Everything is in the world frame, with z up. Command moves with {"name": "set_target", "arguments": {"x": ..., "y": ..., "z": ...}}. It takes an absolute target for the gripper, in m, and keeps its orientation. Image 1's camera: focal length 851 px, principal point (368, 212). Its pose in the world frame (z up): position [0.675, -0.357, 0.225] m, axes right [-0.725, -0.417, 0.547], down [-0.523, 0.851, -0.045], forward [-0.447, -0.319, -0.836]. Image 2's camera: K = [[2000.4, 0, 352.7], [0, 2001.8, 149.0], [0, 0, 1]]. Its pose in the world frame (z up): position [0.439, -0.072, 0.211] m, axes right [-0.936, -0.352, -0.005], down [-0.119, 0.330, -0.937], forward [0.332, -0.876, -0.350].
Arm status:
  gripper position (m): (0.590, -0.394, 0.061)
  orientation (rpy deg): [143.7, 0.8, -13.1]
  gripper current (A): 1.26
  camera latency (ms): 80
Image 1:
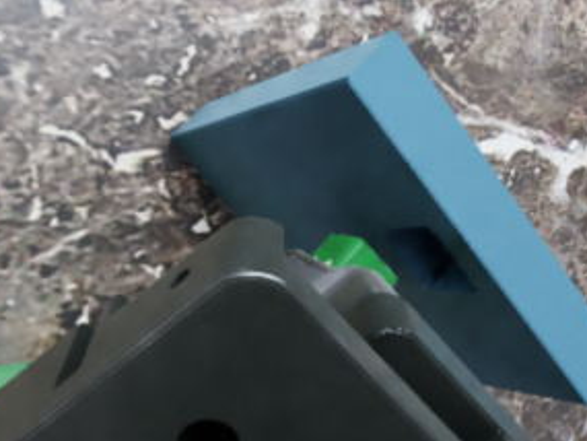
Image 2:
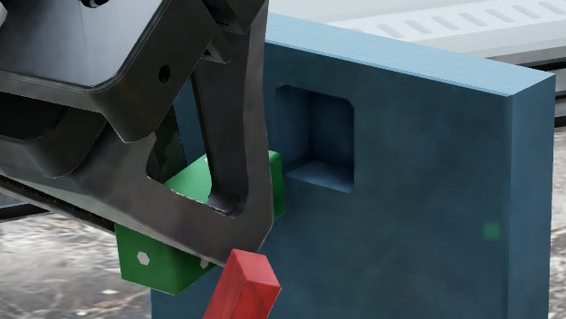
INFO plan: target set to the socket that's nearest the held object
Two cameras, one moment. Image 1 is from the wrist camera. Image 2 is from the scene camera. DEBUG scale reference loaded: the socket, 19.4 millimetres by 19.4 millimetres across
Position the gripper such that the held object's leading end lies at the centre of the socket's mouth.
{"name": "set_target", "arguments": {"x": 0.580, "y": -0.399, "z": 0.069}}

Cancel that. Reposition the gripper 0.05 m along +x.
{"name": "set_target", "arguments": {"x": 0.640, "y": -0.394, "z": 0.061}}
